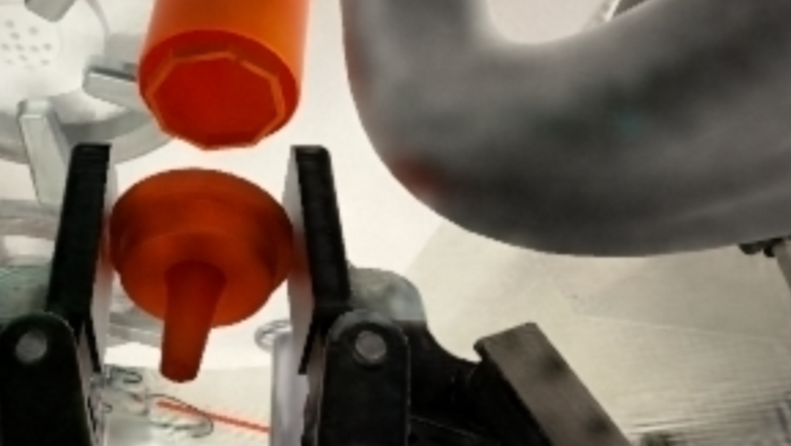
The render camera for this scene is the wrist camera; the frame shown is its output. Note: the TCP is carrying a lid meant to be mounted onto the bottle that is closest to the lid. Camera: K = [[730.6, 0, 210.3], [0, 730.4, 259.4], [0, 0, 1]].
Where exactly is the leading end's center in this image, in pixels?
(201, 236)

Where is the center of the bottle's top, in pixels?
(214, 106)

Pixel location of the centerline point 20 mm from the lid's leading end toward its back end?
(193, 319)

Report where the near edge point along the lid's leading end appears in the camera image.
(208, 164)

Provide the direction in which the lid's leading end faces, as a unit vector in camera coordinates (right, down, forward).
[0.05, -0.73, 0.68]

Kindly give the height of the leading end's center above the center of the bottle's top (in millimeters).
31.5

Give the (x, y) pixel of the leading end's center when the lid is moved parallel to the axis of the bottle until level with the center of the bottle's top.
(213, 114)

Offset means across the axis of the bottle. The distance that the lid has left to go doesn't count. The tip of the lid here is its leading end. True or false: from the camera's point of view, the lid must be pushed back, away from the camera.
False

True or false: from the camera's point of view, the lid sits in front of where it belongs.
False

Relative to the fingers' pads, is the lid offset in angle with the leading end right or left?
Right

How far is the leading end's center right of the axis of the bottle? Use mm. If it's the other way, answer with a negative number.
-0.1

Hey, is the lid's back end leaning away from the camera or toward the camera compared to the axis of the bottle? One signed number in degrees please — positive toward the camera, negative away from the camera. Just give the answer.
10

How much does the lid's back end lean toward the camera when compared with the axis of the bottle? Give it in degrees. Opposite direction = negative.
10

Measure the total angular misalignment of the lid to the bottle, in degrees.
10
